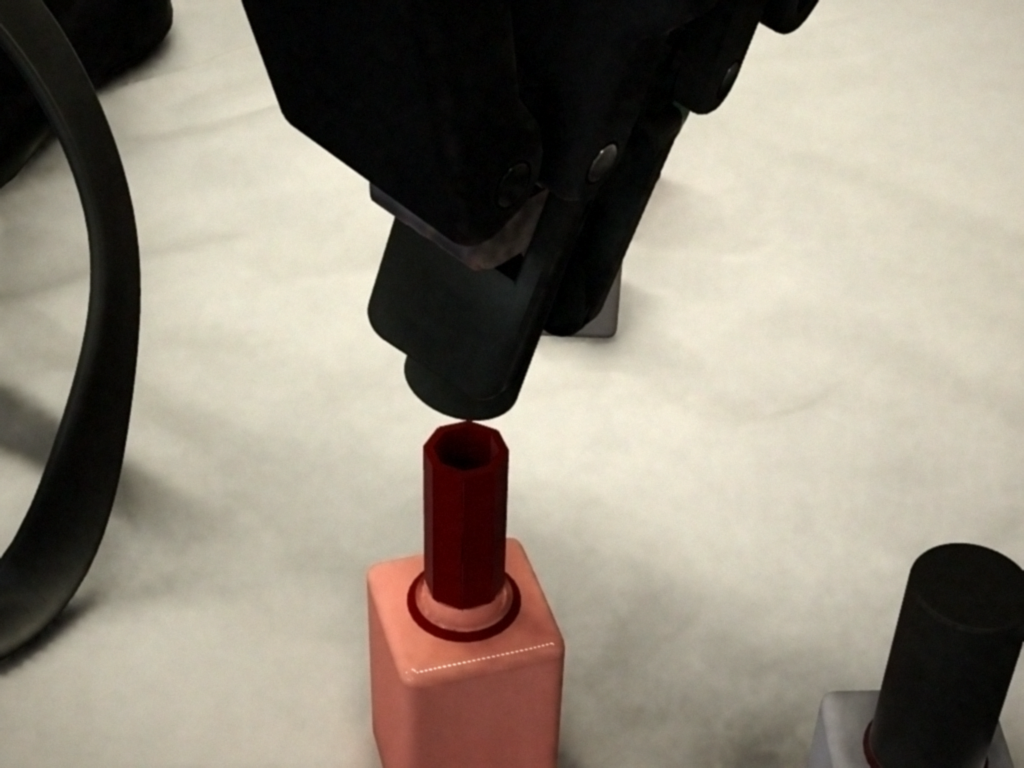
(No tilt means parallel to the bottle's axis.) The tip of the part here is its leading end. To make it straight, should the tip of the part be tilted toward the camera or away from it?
The tip should be tilted 3° toward the camera.
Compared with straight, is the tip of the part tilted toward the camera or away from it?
The tip is tilted 3° away from the camera.
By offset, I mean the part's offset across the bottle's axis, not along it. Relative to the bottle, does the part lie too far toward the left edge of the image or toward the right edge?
It lies too far toward the left edge.
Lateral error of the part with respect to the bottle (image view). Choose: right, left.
Left
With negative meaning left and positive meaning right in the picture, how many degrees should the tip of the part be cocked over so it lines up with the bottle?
14°
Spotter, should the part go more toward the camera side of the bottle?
No
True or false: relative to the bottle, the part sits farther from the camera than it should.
False
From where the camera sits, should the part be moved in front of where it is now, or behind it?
behind
